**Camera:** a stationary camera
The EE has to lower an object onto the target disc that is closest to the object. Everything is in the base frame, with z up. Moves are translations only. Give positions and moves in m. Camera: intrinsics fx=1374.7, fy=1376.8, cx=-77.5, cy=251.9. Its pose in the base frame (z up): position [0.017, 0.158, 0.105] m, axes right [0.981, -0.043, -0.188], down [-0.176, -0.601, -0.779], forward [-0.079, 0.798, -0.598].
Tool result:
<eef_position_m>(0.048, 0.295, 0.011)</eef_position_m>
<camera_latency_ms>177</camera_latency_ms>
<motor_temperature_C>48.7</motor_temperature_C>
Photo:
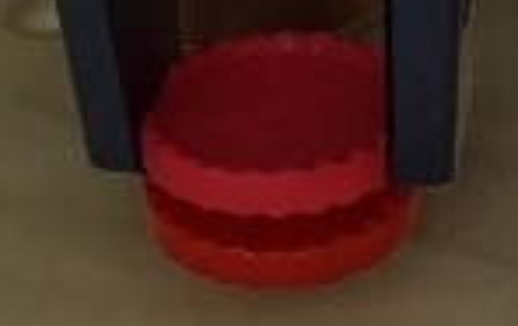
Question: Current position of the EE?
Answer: (0.048, 0.295, 0.011)

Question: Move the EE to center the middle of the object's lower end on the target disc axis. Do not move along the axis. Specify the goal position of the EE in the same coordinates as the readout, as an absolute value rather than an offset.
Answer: (0.048, 0.295, 0.011)
